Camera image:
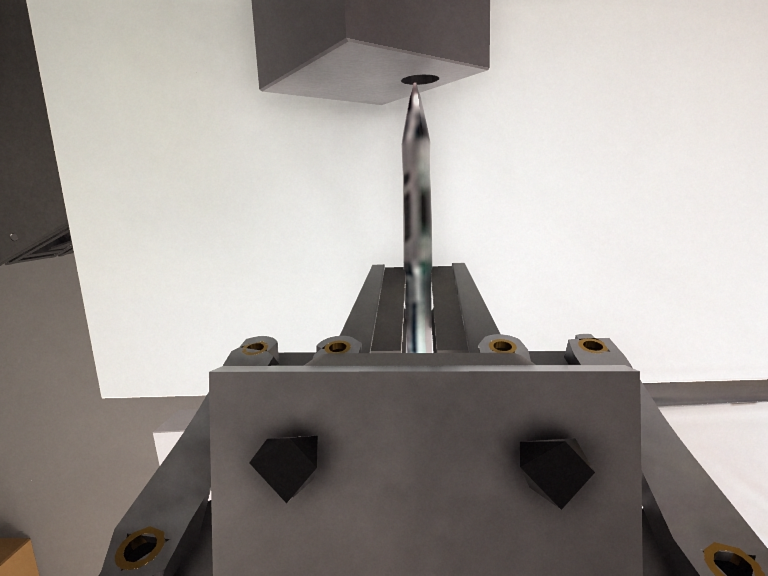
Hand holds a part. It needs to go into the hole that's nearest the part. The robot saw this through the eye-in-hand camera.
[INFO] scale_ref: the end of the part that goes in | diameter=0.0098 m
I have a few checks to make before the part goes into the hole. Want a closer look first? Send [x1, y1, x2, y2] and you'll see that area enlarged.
[360, 30, 500, 170]
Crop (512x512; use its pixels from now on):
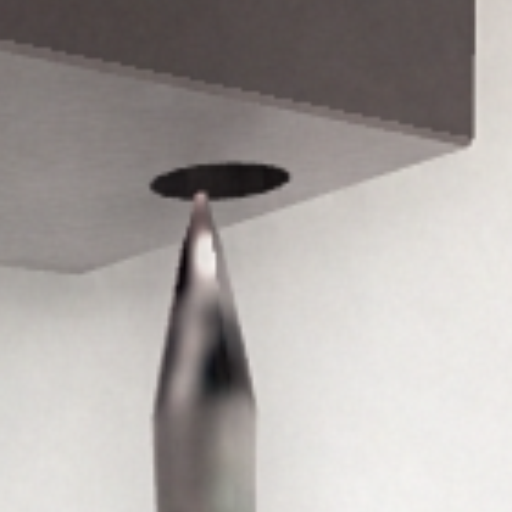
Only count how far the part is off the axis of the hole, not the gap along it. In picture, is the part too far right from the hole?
No
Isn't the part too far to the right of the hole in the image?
No
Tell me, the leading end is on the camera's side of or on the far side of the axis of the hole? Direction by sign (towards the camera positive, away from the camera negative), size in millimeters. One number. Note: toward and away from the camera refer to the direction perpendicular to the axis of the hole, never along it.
-3
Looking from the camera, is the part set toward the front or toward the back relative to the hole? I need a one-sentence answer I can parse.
It is set toward the back.
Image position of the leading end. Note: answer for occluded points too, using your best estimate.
(201, 194)
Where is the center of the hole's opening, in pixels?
(219, 182)
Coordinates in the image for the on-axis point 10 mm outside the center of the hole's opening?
(222, 302)
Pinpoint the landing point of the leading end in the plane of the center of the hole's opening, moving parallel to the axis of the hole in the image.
(201, 193)
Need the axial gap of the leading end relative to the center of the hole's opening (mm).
0 mm
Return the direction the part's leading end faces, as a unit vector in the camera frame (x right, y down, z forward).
[-0.03, -0.98, -0.19]
